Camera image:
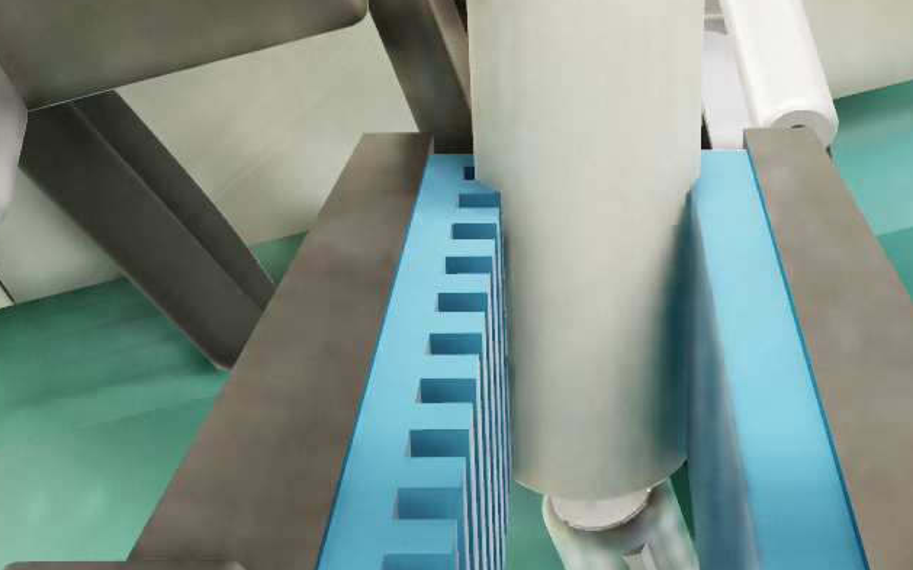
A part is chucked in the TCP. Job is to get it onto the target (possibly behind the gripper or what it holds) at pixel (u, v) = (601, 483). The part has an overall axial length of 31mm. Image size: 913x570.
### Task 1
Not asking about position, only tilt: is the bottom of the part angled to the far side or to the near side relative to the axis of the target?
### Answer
Near side
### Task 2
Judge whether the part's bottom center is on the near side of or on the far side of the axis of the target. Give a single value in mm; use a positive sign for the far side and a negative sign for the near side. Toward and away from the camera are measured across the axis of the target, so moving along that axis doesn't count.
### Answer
-0.3
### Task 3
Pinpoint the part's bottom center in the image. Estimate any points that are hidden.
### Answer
(590, 443)
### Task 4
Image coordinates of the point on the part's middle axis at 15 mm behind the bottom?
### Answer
(587, 193)
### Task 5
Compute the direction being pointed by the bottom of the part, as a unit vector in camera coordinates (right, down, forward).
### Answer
[0.01, 0.86, 0.51]
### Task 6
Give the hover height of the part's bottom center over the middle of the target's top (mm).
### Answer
3.9
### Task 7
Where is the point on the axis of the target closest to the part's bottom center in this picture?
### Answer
(584, 441)
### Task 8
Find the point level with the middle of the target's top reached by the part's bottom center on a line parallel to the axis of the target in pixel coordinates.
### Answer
(606, 486)
